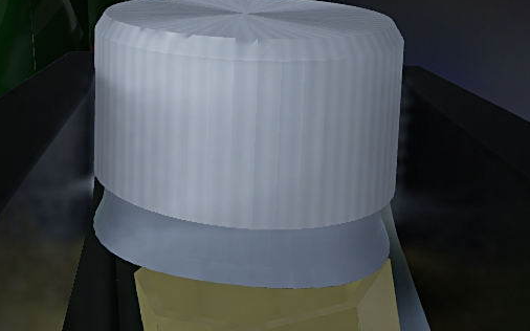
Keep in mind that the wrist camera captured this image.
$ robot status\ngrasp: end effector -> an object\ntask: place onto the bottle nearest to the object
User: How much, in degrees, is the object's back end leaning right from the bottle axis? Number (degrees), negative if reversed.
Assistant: 11
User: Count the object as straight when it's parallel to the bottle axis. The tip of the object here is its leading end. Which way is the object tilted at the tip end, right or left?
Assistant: Left
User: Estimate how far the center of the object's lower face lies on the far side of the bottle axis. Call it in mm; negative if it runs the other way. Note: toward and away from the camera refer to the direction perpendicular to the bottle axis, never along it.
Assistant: 3
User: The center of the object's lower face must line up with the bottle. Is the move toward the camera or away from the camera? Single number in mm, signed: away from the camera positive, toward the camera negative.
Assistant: -3
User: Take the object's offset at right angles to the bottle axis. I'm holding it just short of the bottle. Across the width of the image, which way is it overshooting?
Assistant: To the left.
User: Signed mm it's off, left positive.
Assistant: 1 mm
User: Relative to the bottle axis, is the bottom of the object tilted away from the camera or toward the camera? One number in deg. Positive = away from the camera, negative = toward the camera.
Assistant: 1
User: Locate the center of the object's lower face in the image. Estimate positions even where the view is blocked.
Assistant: [237, 218]
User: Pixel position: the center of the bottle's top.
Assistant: [256, 266]
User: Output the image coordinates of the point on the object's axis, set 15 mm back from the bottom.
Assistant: [241, 103]
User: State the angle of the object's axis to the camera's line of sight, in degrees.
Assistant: 68
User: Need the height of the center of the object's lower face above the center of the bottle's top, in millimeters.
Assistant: 5
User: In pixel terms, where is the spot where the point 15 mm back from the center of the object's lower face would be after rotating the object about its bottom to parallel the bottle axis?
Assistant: [218, 104]
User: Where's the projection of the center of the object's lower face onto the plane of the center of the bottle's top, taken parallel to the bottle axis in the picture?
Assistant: [244, 258]
